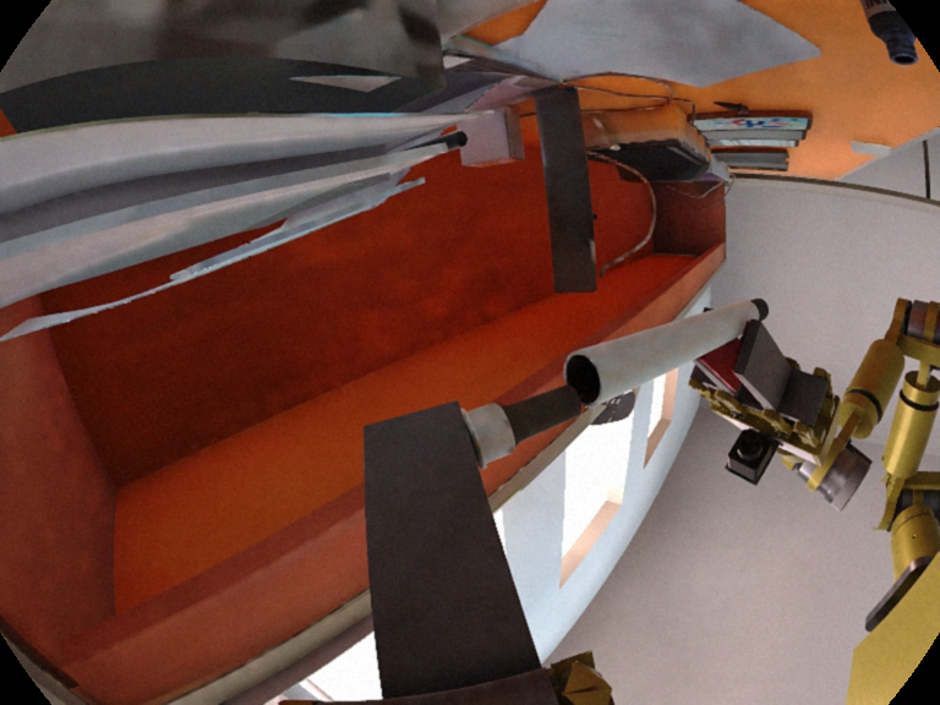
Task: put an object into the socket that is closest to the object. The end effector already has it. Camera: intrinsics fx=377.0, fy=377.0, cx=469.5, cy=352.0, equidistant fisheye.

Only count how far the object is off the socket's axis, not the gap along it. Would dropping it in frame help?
No
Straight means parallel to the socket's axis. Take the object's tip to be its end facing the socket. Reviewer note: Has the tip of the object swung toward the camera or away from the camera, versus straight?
The tip has swung 13° toward the camera.
